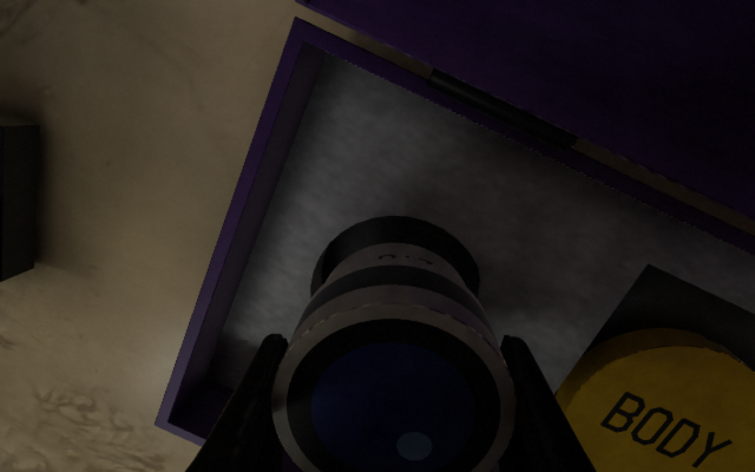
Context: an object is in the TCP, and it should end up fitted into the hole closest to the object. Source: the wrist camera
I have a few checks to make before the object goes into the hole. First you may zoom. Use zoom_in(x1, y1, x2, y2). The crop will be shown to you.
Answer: zoom_in(250, 170, 550, 470)
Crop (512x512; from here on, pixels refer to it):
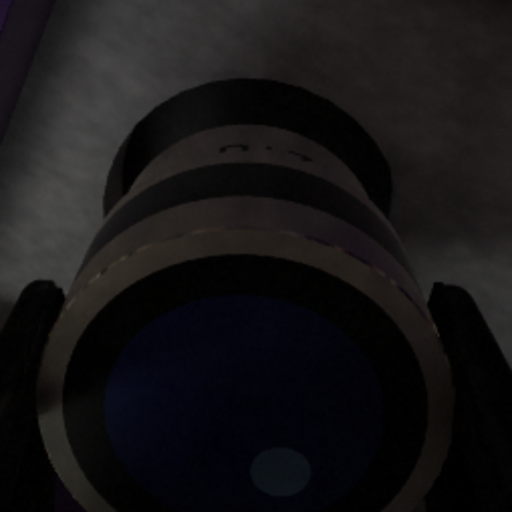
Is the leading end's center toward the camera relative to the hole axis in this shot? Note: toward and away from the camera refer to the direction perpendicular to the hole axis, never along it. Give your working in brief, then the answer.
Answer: Leading end at (246, 247), hole at (248, 222)
Gap along the axis ≈ 5.1 mm
Pushed straight in, it lands at (248, 235)
Its miss has a component of 12.0 px away from the camera
Scale that way ≈ 4.68 px/mm
Offset = 12.0 / 4.68 = 2.6 mm
Final answer: no
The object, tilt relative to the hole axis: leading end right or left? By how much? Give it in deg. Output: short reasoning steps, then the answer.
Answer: Leading end at (246, 247)
30 mm back along its center line: (244, 342)
If it were straight, that would be at (231, 339)
The difference has a component of 13.3 px right
At about 6.71 px/mm, that's 13.3 / 6.71 = 2.0 mm
Its back end leans asin(2.0 / 30) = 4° that way, so its leading end points left
Final answer: left, 4°
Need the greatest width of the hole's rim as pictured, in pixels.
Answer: 299 px
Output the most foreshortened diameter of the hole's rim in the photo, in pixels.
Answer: 271 px
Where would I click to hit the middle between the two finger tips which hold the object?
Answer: (245, 311)
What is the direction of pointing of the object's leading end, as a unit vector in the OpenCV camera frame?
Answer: [0.05, -0.30, 0.95]
